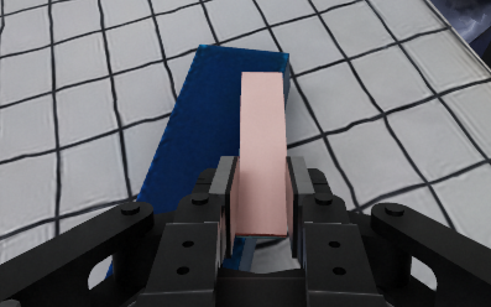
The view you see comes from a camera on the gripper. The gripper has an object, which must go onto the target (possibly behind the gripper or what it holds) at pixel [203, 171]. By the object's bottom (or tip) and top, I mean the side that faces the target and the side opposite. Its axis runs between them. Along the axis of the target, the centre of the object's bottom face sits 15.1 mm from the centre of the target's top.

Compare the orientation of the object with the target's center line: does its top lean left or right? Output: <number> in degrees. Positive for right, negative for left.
1
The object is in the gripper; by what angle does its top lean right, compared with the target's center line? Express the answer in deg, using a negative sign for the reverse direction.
1
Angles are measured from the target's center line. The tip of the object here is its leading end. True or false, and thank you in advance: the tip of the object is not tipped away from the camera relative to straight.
False
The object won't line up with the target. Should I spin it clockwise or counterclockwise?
Spin it 11° clockwise.
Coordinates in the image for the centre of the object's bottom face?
(262, 150)
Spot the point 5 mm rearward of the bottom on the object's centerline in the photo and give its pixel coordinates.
(262, 146)
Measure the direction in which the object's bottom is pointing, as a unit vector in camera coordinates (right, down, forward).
[0.02, 0.45, 0.89]
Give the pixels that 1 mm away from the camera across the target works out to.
1.9
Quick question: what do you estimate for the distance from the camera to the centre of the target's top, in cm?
19.1 cm
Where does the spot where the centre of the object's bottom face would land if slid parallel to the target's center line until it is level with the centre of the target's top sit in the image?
(264, 166)
